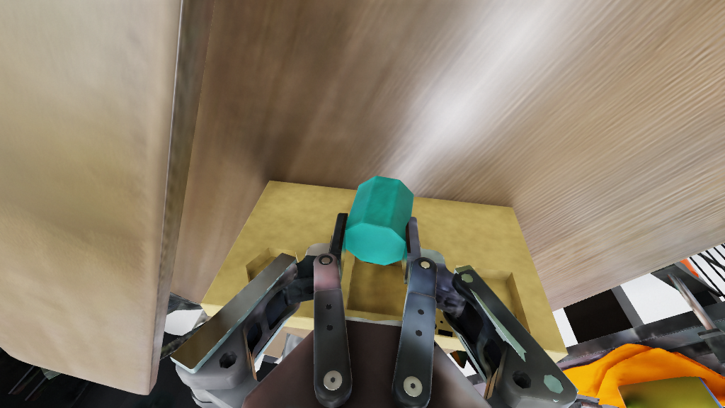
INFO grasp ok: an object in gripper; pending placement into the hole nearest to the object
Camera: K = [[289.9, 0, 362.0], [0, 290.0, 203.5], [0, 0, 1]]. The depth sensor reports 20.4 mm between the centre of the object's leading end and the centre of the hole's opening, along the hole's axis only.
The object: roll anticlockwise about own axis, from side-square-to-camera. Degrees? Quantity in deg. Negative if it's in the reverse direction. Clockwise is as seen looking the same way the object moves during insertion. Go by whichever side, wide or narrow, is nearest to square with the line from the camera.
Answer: -4
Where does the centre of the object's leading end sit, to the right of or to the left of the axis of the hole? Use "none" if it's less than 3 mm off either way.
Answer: left
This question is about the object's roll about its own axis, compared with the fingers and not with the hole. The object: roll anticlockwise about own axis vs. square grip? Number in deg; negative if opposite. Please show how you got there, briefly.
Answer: Across its leading end, its midline runs from (364, 235) to (391, 240)
Square in the fingers, that would run from (364, 237) to (391, 239)
So it's rolled about 8° clockwise
Answer: -8
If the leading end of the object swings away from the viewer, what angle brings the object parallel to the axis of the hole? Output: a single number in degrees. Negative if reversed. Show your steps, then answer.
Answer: If it were straight, the object would be seen about 40° from end-on
It's seen about 38° from end-on
Its rear end leans 40 - 38 = 2° toward the viewer, so its leading end points away from the viewer
Answer: -2
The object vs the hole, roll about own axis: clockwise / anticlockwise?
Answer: clockwise
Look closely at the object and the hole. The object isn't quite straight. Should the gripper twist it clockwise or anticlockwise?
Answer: anticlockwise
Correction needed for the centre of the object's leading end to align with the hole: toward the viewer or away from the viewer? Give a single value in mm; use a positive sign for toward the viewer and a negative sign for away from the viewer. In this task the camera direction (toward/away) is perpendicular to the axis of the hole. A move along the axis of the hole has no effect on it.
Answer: 21.1
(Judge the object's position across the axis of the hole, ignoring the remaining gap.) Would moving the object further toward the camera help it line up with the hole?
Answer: Yes
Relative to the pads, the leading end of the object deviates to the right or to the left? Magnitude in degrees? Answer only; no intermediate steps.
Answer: 1° left
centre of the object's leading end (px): (378, 238)
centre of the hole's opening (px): (379, 282)
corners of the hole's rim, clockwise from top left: (355, 252), (409, 259), (409, 317), (345, 309)
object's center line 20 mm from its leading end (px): (380, 218)
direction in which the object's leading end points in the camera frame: [-0.04, 0.69, 0.72]
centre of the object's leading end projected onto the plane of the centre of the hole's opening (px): (375, 256)
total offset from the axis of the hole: 21.8 mm
